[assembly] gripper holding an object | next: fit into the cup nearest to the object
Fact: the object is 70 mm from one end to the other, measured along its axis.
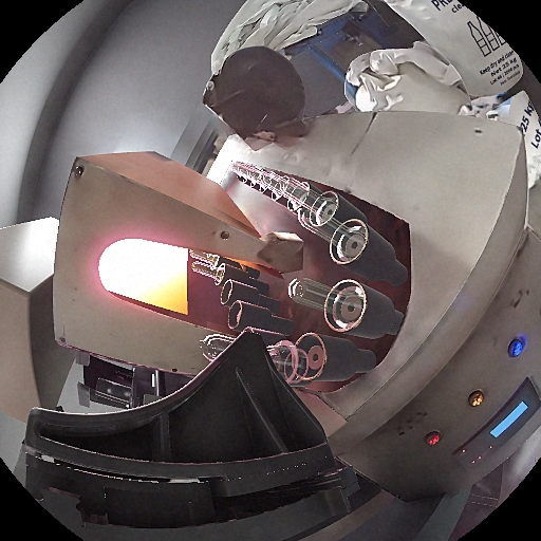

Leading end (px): (295, 365)
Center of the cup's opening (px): (307, 356)
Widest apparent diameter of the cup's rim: 42 px
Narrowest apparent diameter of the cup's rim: 30 px
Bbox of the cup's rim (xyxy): [293, 335, 323, 378]
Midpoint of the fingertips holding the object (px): (243, 342)
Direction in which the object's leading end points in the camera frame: [0.79, 0.38, 0.48]
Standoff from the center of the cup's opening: 19 mm
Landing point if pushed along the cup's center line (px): (314, 367)
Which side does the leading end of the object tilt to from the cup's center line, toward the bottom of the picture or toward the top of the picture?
Down
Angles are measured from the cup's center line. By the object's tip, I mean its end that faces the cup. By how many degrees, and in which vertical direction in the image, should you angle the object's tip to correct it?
4° up
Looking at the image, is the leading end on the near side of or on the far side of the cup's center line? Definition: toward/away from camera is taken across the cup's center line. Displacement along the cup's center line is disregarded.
Near side
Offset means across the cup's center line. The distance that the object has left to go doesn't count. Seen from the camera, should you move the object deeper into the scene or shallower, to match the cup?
Deeper
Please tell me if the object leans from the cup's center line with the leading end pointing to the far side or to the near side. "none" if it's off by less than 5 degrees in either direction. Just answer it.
none
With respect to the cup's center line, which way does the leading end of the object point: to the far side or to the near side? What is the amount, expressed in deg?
1 degree to the far side
